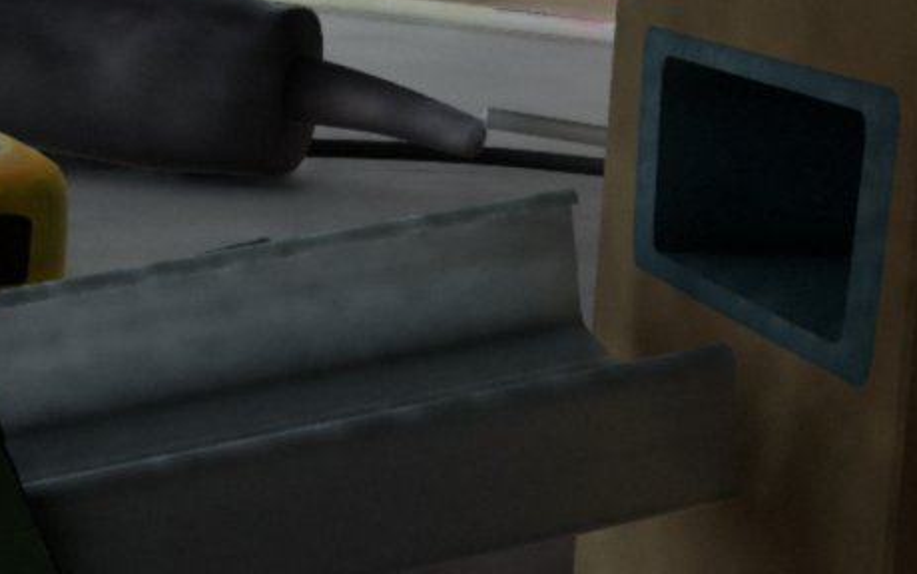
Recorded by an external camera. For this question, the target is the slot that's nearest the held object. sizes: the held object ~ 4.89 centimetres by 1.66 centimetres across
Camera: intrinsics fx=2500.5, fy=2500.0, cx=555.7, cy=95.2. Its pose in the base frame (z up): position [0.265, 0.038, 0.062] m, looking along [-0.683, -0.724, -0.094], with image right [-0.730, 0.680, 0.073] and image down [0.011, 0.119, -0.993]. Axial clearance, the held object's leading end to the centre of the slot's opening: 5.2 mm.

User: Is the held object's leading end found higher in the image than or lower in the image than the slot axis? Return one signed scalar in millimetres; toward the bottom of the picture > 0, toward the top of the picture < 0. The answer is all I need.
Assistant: 15.0
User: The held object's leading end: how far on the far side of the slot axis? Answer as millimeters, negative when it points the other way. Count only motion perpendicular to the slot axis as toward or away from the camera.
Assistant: 13.0
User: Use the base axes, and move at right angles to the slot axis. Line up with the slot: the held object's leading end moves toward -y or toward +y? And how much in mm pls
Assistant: +y, 9.2 mm
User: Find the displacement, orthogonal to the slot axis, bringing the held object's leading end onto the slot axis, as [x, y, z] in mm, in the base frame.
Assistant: [4.5, 9.2, 16.9]
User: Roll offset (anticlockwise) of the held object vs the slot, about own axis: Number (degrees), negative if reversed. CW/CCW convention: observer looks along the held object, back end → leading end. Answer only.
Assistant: -10.4
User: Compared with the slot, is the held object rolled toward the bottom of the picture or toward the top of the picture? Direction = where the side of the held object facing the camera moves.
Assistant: down
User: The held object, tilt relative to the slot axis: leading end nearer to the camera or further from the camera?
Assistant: nearer
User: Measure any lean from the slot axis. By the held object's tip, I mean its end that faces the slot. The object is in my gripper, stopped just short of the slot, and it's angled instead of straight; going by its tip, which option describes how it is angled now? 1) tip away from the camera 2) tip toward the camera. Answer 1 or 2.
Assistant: 2
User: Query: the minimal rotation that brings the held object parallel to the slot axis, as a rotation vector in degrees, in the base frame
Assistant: [-5, -11, 0]
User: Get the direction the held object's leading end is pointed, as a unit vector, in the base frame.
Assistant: [-0.88, 0.43, 0.20]
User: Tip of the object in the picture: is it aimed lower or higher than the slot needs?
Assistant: higher
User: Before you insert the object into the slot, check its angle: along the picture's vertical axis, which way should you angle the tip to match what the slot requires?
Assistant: Down
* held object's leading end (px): (648, 335)
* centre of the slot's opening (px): (746, 188)
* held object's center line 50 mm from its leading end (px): (164, 431)
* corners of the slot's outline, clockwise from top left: (663, 53), (866, 112), (846, 351), (648, 249)
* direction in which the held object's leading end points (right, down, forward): [0.95, -0.16, 0.28]
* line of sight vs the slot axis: 68.1°
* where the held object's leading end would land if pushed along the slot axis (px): (696, 336)
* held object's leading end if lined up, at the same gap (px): (696, 186)
